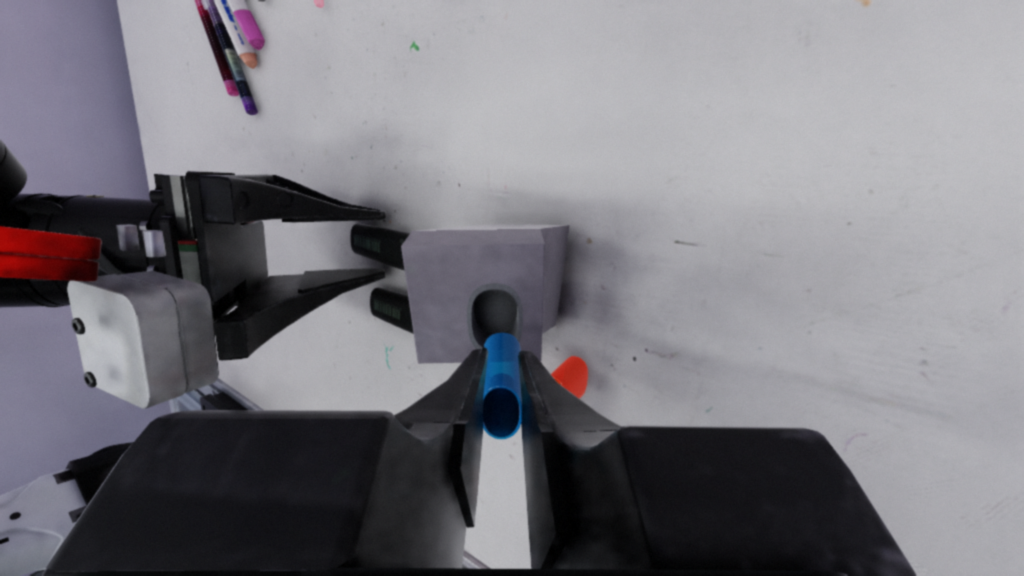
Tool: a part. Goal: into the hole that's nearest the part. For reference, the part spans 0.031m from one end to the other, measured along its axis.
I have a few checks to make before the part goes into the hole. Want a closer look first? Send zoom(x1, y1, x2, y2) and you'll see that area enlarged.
zoom(390, 230, 590, 430)
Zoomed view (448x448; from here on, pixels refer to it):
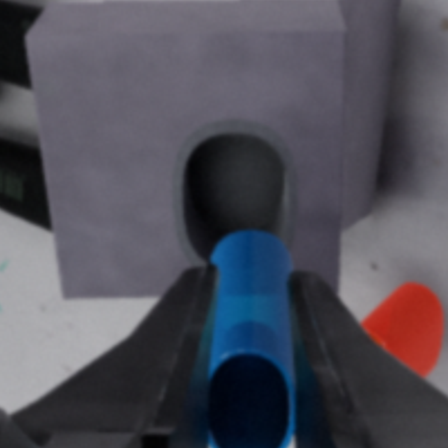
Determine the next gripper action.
Swing the part's rear end 2 degrees closer to the camera, pivoting on its leading end. Shift the part 3.4 mm left and 5.6 mm closer to the camera. Then push it straight in.
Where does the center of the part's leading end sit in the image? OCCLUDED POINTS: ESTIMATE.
x=251, y=288
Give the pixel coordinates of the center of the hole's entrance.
x=235, y=203
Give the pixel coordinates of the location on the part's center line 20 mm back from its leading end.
x=249, y=363
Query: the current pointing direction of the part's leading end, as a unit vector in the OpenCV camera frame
[-0.01, -0.47, 0.88]
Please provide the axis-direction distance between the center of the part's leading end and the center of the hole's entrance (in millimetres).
21.8
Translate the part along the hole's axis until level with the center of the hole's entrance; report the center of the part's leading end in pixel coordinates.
x=251, y=227
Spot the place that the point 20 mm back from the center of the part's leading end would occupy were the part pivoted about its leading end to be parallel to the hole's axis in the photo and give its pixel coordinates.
x=251, y=360
